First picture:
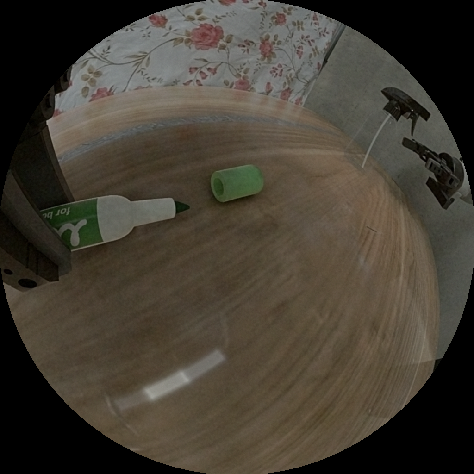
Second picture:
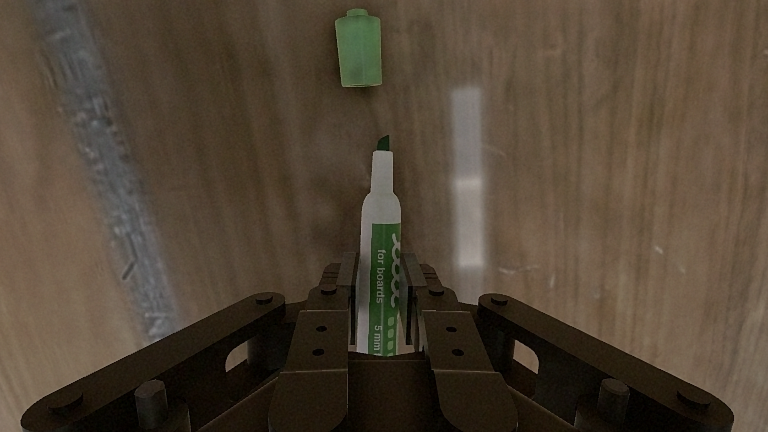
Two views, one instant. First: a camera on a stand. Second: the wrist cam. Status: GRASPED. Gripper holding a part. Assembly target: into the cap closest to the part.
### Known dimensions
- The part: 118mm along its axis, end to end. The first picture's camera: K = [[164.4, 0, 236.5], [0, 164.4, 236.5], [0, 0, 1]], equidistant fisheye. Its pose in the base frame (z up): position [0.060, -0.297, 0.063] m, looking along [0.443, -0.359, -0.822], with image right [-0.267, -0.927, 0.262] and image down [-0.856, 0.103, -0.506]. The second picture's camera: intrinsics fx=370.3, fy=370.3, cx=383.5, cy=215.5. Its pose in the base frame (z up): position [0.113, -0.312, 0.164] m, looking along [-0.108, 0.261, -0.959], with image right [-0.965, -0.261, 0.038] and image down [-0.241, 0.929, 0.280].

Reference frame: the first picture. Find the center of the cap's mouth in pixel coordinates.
[218, 187]
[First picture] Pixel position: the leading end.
[188, 206]
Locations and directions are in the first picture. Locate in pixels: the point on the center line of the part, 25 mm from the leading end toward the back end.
[127, 215]
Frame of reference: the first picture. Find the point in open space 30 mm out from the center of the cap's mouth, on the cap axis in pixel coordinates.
[159, 204]
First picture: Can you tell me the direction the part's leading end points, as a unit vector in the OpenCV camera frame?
[0.78, -0.20, 0.60]
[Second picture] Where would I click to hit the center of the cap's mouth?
[361, 85]
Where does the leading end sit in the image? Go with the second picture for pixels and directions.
[385, 135]
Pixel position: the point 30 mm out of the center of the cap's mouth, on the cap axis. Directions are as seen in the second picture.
[366, 161]
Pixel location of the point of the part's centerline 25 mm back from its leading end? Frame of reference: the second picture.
[383, 197]
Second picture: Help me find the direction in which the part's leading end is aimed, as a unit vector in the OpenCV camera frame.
[0.03, -1.00, -0.10]
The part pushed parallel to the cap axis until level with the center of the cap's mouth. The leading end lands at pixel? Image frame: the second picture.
[382, 83]
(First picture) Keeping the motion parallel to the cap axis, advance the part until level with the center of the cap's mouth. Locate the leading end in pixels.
[228, 194]
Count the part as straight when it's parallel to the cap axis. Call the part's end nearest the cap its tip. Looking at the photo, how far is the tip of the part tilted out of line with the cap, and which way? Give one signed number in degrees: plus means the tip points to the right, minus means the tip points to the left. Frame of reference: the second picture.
5°
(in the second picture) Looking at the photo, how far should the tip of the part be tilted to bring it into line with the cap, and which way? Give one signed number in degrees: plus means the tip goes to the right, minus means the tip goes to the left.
-5°
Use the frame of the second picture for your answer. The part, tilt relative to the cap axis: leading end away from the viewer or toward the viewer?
away
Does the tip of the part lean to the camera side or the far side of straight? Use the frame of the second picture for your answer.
It leans to the far side, by 10°.
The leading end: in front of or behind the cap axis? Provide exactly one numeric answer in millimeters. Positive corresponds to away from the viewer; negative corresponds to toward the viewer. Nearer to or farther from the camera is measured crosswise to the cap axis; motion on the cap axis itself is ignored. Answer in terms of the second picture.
-2
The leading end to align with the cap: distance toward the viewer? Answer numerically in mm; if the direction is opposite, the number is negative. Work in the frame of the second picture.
-2
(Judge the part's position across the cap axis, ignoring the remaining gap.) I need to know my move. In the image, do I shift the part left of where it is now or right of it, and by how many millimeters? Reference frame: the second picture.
Left of it, 8 mm
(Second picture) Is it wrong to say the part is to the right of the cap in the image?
No
